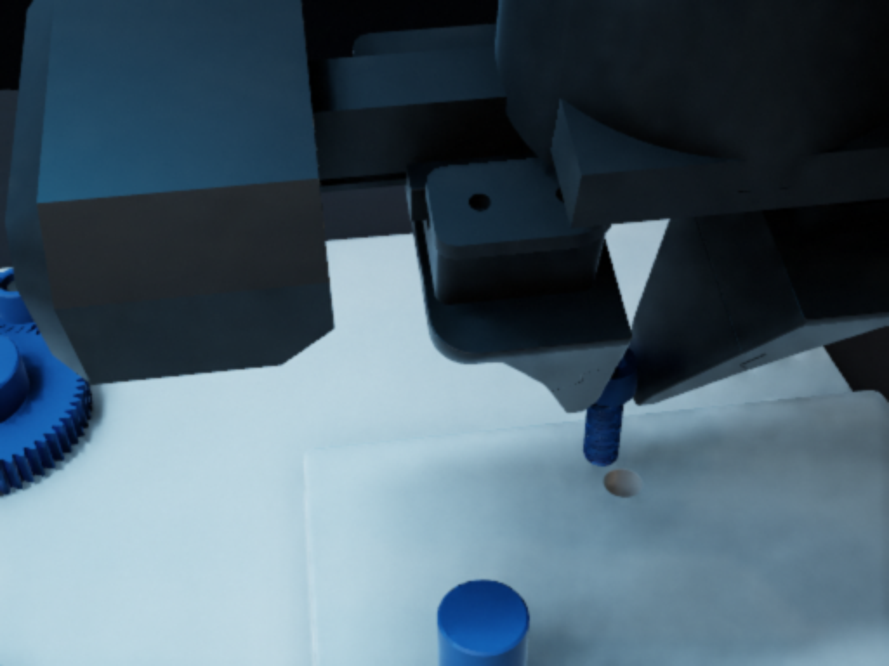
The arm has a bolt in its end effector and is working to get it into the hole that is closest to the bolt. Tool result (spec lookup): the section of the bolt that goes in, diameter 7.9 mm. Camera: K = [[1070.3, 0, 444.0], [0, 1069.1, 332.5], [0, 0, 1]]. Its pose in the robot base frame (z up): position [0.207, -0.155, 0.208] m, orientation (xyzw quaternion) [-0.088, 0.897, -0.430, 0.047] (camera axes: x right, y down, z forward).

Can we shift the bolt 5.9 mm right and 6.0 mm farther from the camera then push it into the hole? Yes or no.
Yes. It's already straight, so go ahead.
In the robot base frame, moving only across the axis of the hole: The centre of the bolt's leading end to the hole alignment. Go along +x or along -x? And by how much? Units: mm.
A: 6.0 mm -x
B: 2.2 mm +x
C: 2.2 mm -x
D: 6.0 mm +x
A
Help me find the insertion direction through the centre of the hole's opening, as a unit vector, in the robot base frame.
[0.00, 0.00, -1.00]
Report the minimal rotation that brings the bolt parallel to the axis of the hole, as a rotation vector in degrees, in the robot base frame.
[1, -1, 0]
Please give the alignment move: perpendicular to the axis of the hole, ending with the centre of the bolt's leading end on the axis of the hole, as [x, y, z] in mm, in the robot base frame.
[-6.0, -6.0, 0.0]
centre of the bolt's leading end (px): (600, 453)
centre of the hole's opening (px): (623, 482)
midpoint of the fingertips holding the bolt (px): (599, 393)
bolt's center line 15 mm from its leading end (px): (605, 404)
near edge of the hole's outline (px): (621, 496)
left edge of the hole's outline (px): (604, 479)
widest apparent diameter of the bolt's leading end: 36 px
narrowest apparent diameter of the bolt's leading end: 25 px
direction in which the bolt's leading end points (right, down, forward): [0.03, 0.77, 0.63]
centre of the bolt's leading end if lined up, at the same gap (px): (629, 438)
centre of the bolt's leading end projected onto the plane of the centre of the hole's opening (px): (595, 497)
